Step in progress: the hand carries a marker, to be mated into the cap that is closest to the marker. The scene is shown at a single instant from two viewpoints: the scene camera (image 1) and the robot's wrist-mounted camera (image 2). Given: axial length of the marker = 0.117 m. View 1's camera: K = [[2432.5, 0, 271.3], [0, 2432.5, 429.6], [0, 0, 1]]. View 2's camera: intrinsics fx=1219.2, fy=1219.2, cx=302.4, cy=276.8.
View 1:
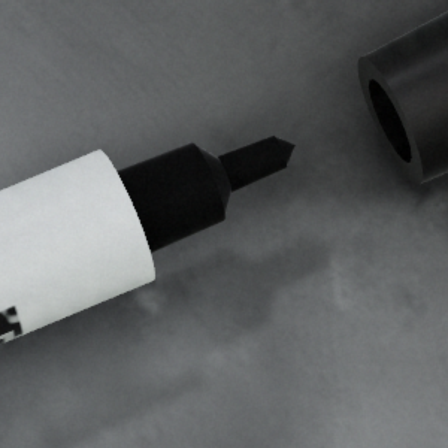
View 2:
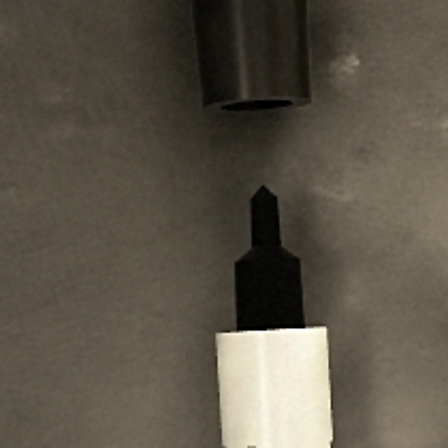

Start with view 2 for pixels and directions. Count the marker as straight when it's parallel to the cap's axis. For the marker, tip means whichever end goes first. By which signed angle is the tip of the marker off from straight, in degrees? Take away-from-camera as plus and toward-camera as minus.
+3°
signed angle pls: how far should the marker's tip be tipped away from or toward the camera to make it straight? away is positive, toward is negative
-3°
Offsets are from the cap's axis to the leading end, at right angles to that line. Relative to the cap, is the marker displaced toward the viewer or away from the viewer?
Toward the viewer
